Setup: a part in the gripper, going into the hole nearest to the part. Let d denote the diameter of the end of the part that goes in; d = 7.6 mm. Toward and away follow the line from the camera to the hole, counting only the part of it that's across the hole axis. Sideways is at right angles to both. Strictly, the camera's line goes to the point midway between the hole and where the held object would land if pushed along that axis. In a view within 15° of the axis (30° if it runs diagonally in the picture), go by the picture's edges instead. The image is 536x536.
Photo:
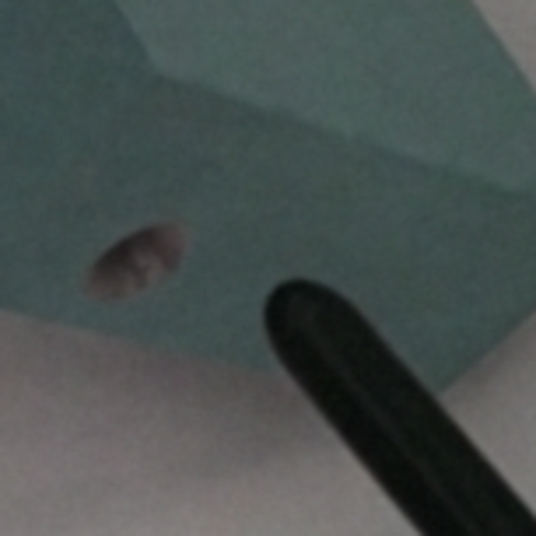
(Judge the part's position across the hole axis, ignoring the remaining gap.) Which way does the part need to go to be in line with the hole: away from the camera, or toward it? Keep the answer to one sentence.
It needs to go away from the camera.
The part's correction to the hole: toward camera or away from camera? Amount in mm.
Away from camera, 5.1 mm.
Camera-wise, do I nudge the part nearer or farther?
farther
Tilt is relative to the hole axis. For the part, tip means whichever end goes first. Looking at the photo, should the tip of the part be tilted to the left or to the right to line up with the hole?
To the right.
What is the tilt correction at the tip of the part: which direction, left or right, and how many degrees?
Right, 7°
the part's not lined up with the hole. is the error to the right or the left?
to the right
